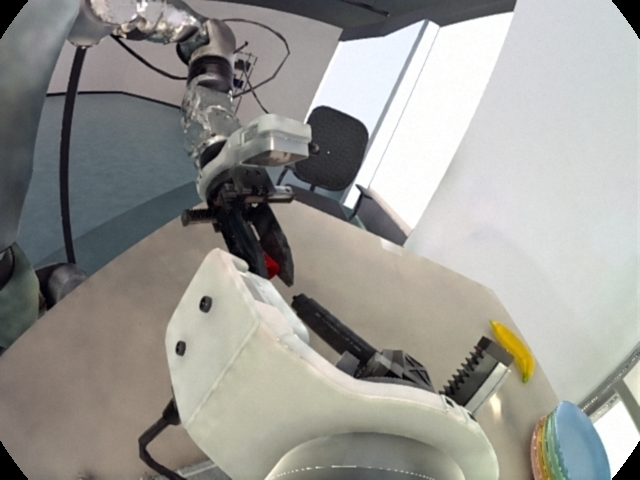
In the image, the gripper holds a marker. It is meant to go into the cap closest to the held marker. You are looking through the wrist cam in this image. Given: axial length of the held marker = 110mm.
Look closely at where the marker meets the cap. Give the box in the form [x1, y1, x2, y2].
[250, 240, 370, 360]
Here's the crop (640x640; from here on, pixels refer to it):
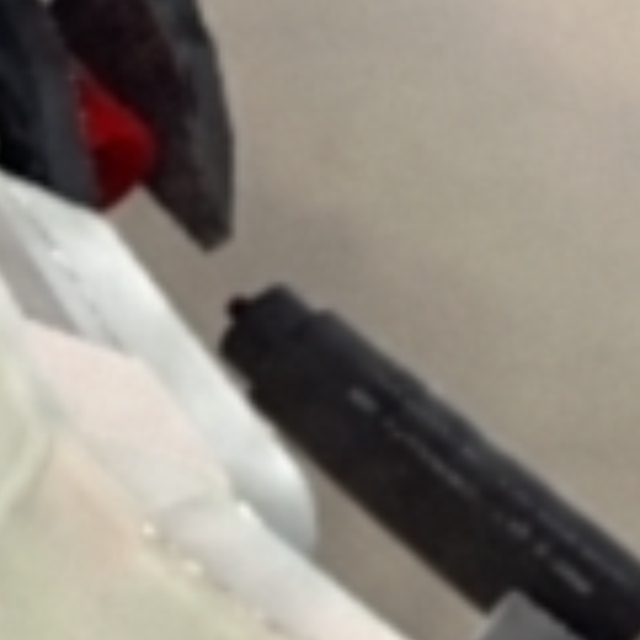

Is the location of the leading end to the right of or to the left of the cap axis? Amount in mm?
Right, 1.0 mm
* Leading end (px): [229, 300]
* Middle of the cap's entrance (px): [105, 175]
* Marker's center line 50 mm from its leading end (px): [501, 536]
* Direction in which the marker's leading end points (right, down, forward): [-0.72, -0.52, 0.46]
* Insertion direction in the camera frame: [-0.67, -0.57, 0.48]
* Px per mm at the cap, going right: 6.7

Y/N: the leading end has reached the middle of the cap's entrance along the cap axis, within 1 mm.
No
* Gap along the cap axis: 29.2 mm
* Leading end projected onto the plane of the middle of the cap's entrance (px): [108, 168]
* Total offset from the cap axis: 1.3 mm
